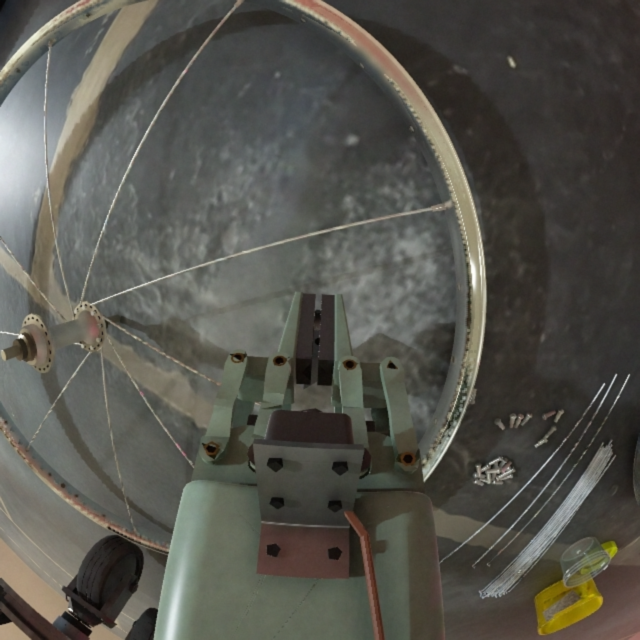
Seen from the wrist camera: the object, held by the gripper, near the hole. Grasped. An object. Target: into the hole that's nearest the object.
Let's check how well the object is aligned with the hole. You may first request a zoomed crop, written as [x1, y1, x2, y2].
[260, 280, 360, 380]
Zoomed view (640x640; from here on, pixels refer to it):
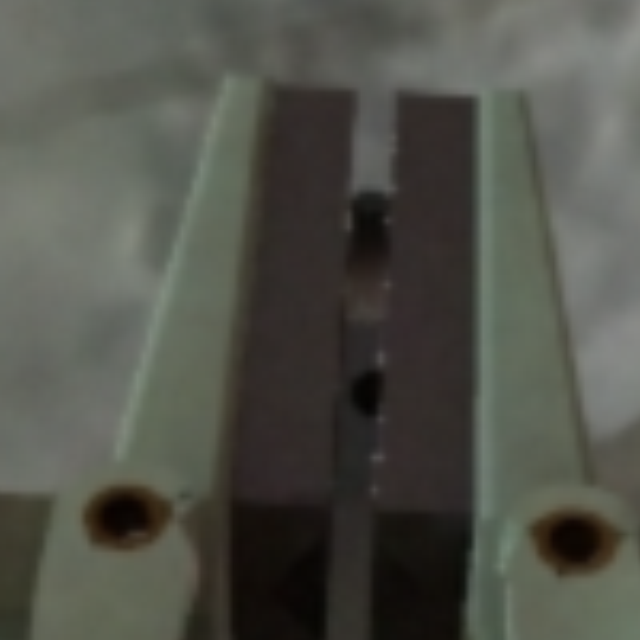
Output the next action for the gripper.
Shift the object 2.8 mm to the right and 4.1 mm toward the viewer. Then guide it straight in.
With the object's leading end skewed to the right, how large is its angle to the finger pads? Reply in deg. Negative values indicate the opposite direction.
-1
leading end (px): (364,306)
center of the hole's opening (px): (383,394)
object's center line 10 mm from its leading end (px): (369,229)
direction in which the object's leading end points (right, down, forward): [-0.05, 0.76, 0.65]
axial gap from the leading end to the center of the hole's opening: 7.9 mm
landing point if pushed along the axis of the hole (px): (358,364)
